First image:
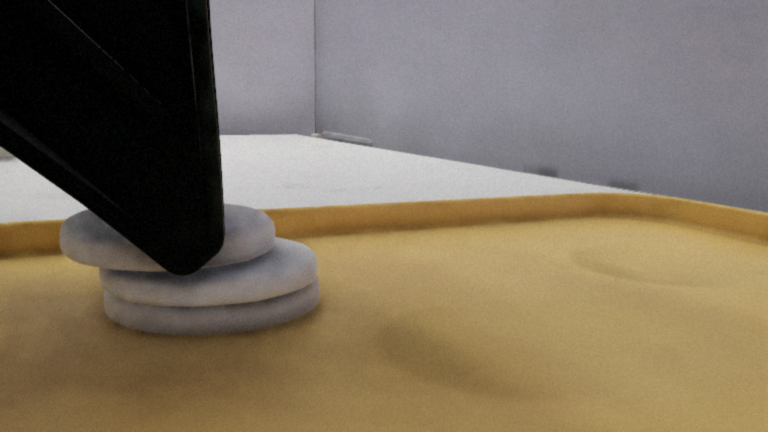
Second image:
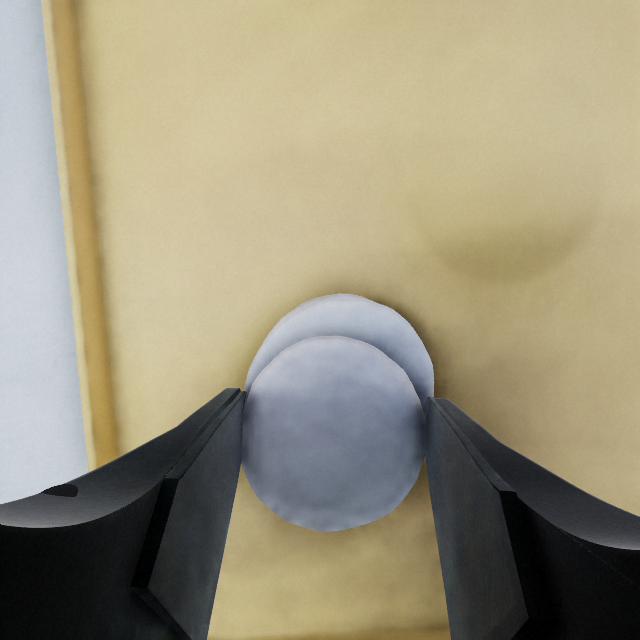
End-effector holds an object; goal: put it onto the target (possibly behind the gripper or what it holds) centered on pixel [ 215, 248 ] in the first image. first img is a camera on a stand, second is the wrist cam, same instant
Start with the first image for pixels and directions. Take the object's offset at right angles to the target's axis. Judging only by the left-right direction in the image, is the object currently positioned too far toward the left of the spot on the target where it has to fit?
Yes
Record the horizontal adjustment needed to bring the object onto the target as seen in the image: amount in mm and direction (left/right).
11.2 mm right
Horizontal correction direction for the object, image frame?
right
